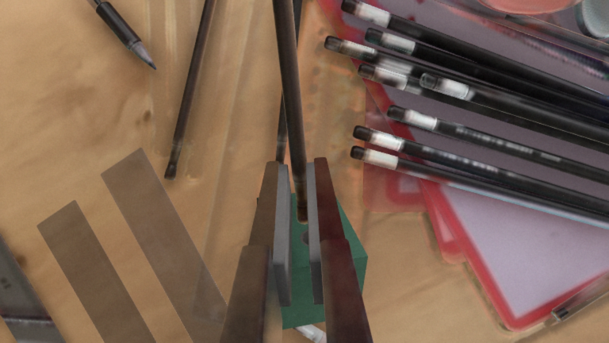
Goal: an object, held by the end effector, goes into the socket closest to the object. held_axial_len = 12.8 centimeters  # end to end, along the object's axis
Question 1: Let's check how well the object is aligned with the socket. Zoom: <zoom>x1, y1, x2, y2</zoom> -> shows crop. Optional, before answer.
<zoom>250, 140, 410, 300</zoom>
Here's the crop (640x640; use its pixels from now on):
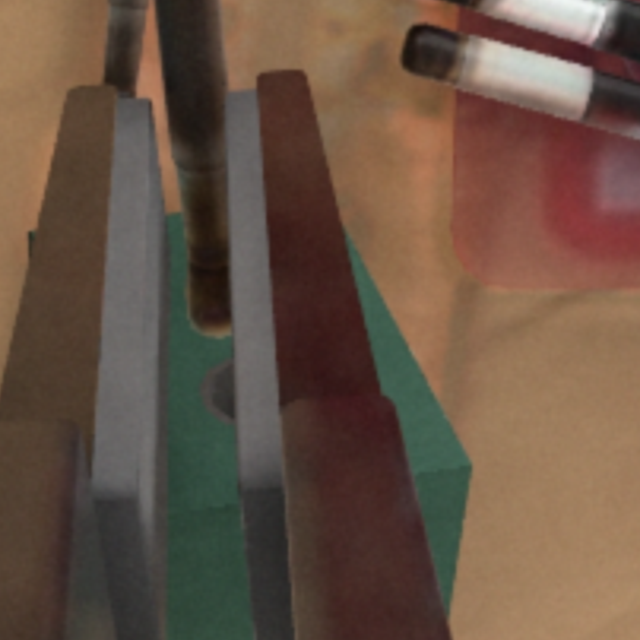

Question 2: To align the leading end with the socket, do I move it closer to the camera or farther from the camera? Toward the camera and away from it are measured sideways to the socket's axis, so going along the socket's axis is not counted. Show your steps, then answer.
Leading end at x=219, y=317, socket at x=254, y=391
Gap along the axis ≈ 14.7 mm
Pushed straight in, it lands at x=214, y=431
Its miss has a component of 42.3 px closer to the camera
Scale that way ≈ 6.69 px/mm
Offset = 42.3 / 6.69 = 6.3 mm
So: farther

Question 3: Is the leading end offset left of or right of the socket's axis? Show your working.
Leading end at x=219, y=317, socket at x=254, y=391
Gap along the axis ≈ 14.7 mm
Pushed straight in, it lands at x=214, y=431
Its miss has a component of 37.4 px left
Scale that way ≈ 9.85 px/mm
Offset = 37.4 / 9.85 = 3.8 mm
So: left

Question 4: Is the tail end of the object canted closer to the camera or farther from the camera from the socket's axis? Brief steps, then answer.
Leading end at x=219, y=317
30 mm back along its center line: x=192, y=48
If it were straight, that would be at x=231, y=43
The difference has a component of 4.9 px closer to the camera
At about 5.8 px/mm, that's 4.9 / 5.8 = 0.8 mm
Its tail end leans asin(0.8 / 30) = 2° that way, so its leading end points farther from the camera
So: closer

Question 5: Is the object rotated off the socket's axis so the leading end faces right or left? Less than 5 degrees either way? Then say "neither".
right

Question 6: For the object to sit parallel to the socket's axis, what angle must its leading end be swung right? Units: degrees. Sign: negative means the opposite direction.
-6
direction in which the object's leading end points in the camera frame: [0.08, 0.83, 0.55]
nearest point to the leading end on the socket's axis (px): x=261, y=278
